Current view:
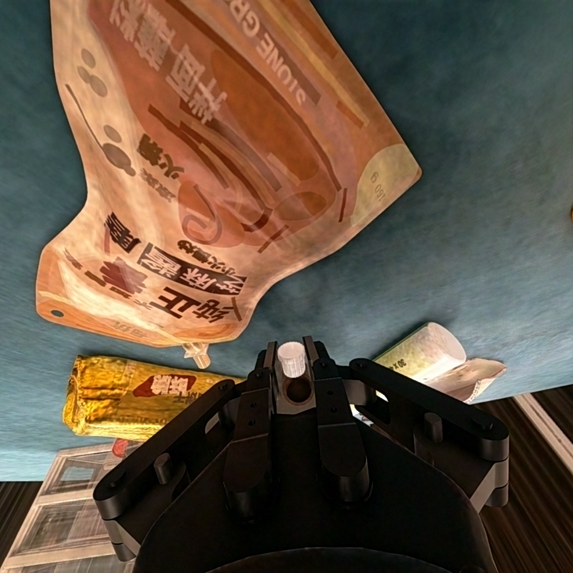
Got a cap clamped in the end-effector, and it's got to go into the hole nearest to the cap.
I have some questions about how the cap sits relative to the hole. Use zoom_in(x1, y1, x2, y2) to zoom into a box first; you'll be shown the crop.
zoom_in(230, 320, 330, 420)
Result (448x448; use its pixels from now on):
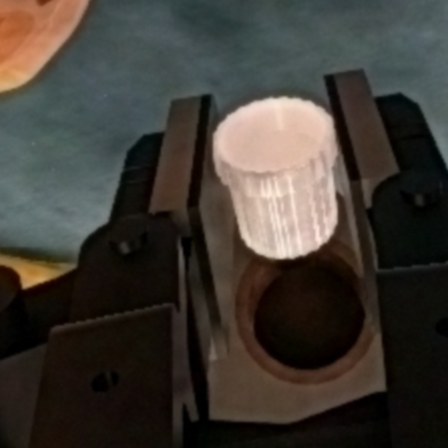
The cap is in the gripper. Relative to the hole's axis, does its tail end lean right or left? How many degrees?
0°
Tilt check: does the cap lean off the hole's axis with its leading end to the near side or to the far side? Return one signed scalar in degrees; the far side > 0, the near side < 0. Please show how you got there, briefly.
Leading end at [289, 223]
10 mm back along its center line: [279, 173]
If it were straight, that would be at [284, 197]
The difference has a component of 27.5 px to the far side
At about 6.3 px/mm, that's 27.5 / 6.3 = 4.4 mm
Its tail end leans asin(4.4 / 10) = 26° that way, so its leading end points to the near side
Answer: -26
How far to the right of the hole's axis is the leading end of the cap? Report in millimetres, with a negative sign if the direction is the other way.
-0.4
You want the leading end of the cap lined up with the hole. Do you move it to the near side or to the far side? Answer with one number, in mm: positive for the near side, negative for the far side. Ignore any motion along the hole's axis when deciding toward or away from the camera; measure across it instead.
3.2
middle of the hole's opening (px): [306, 304]
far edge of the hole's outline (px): [295, 245]
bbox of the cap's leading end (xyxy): [240, 189, 338, 261]
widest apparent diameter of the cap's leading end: 100 px
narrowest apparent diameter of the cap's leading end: 71 px
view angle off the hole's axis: 18°
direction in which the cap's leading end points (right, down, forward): [0.16, 0.92, 0.35]
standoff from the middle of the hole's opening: 28.2 mm
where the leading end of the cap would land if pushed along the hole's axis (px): [300, 286]
